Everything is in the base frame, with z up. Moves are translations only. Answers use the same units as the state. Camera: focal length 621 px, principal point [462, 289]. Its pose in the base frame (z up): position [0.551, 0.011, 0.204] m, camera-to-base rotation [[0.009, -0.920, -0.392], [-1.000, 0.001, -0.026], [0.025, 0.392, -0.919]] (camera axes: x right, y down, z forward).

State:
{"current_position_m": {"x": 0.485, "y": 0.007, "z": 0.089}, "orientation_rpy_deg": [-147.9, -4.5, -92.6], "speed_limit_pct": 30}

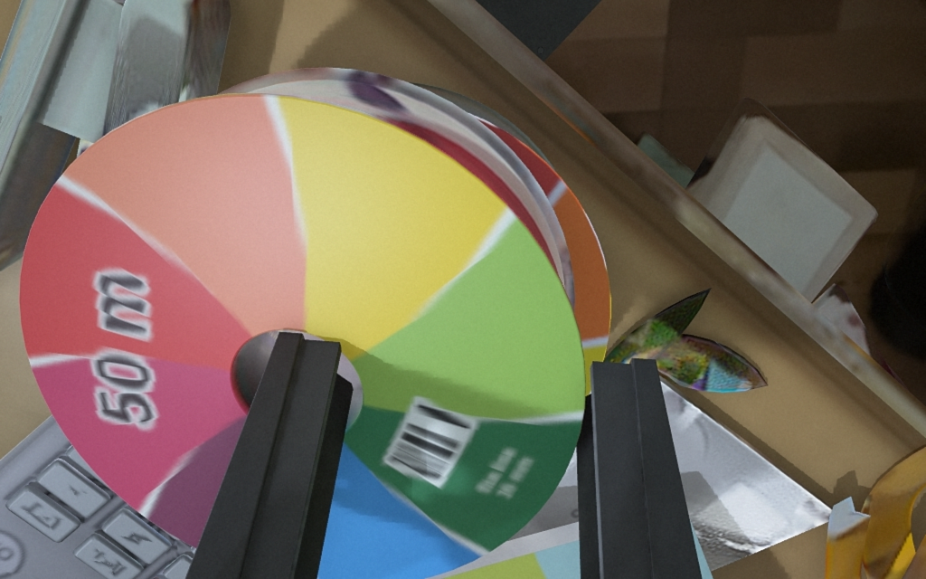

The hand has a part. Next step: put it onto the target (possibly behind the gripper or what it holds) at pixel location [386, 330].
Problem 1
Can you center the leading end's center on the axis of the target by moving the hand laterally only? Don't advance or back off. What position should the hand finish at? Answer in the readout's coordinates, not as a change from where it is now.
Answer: {"x": 0.472, "y": -0.002, "z": 0.089}
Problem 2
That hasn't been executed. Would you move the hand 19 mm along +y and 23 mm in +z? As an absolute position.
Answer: {"x": 0.485, "y": 0.026, "z": 0.112}
